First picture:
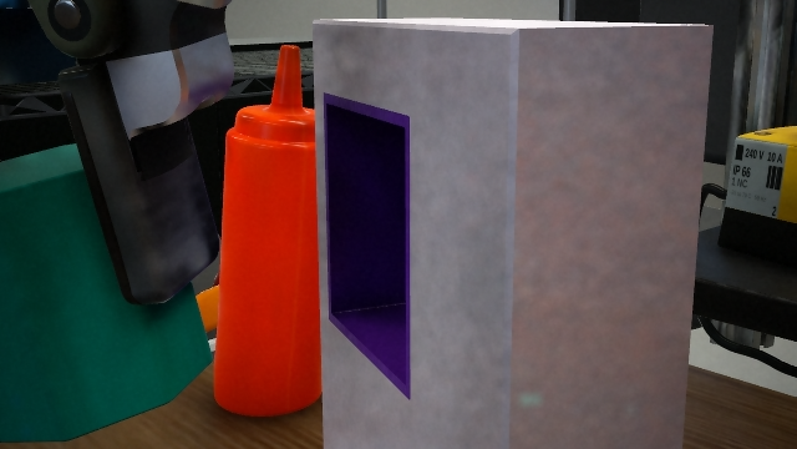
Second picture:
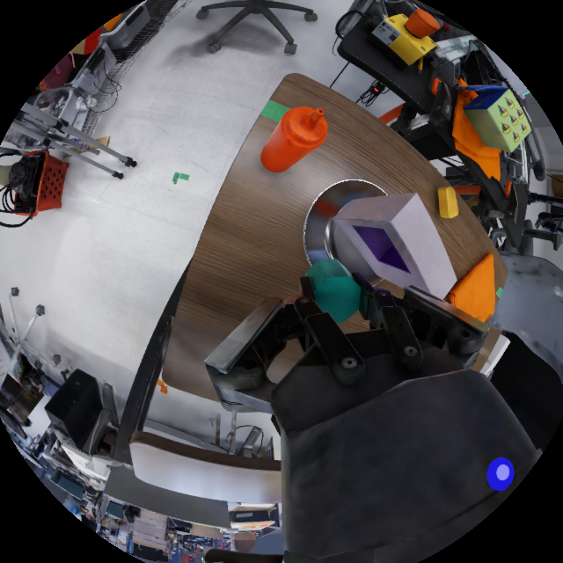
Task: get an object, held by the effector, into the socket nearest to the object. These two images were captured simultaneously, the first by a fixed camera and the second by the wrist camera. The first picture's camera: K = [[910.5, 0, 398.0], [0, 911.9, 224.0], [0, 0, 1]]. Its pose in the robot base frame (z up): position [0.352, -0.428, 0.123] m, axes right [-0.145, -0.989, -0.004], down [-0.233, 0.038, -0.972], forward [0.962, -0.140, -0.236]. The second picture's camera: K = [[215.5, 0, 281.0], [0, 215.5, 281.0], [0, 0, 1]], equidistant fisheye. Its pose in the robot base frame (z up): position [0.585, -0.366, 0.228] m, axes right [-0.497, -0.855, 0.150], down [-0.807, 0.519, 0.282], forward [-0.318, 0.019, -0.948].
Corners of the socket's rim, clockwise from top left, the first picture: (326, 103), (405, 127), (406, 385), (331, 313)
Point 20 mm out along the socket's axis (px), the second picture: (364, 264)

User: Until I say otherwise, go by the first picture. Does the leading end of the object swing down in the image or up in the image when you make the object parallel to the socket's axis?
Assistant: Down
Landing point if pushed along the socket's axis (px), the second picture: (377, 243)
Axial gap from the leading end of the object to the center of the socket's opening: 34 mm

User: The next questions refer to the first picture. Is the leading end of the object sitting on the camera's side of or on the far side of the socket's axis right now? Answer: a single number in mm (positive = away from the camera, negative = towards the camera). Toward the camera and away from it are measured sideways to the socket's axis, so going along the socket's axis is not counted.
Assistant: 5

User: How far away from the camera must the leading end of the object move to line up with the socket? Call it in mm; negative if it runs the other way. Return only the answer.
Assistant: -5

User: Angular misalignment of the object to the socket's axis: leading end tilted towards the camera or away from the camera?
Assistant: Away

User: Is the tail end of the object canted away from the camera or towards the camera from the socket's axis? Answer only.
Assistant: Towards
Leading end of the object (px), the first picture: (174, 246)
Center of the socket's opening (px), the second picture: (380, 247)
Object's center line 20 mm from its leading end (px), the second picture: (330, 290)
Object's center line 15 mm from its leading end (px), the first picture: (90, 273)

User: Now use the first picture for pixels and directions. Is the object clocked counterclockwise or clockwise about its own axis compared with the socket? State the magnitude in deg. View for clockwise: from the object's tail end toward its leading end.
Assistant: 2 degrees counterclockwise

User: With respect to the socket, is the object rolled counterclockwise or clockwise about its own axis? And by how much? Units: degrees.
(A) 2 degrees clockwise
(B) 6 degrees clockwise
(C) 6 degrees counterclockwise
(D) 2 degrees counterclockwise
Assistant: D

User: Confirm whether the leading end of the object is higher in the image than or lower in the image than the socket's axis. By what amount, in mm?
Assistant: 1 mm higher
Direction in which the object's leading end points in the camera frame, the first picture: [0.87, -0.30, 0.40]
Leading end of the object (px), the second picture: (348, 272)
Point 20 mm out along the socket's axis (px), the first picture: (258, 244)
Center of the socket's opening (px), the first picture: (363, 233)

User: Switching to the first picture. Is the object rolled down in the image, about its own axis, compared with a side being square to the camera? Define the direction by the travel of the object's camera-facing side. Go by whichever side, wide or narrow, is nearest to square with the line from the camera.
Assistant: Yes
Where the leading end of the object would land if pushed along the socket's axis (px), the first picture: (354, 228)
